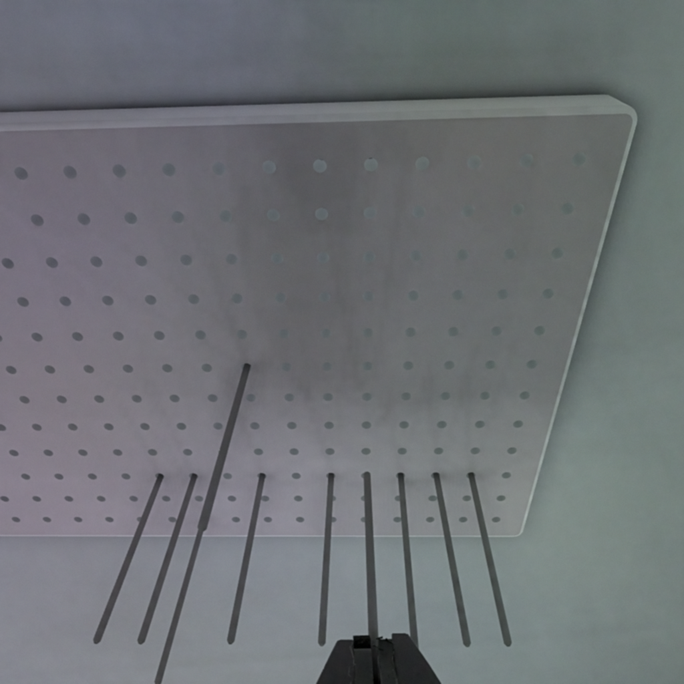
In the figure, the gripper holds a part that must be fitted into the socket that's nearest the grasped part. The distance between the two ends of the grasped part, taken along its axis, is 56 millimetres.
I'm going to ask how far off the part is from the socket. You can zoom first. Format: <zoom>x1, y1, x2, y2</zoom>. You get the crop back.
<zoom>240, 360, 450, 570</zoom>
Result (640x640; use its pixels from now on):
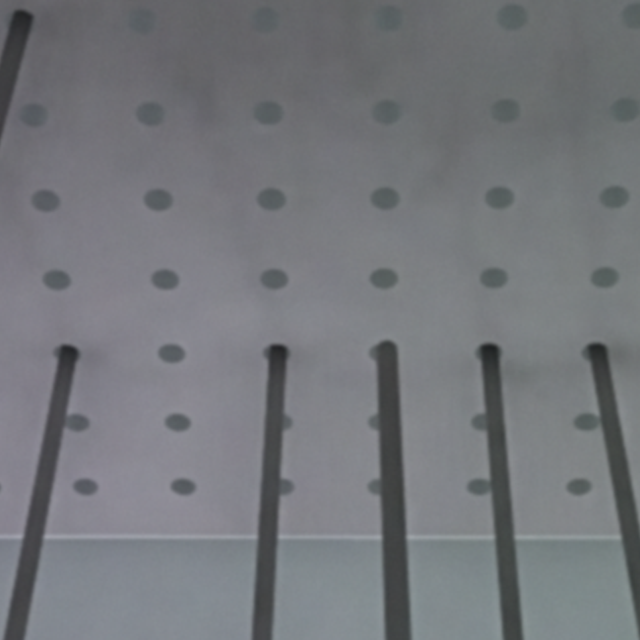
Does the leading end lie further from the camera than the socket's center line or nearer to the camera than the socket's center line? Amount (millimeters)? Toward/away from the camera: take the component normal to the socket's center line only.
0.4 mm further
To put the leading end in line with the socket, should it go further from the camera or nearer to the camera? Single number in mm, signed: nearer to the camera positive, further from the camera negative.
0.4
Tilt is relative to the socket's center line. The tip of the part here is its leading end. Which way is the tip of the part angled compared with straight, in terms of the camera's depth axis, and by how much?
Away from the camera, 11°
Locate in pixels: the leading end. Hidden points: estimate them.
[386, 344]
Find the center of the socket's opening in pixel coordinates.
[385, 198]
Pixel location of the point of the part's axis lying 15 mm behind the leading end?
[391, 476]
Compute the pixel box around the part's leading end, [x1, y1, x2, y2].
[376, 335, 397, 353]
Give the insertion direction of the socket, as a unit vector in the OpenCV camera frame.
[0.03, -0.57, 0.82]
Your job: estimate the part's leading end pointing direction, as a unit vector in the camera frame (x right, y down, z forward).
[0.02, -0.40, 0.92]
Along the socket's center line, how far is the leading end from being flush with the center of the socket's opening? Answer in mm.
16.2 mm
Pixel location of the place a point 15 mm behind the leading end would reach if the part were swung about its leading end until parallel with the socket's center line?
[389, 505]
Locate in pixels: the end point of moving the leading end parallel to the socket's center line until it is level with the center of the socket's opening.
[384, 201]
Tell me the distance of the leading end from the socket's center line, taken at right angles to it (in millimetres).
0.4
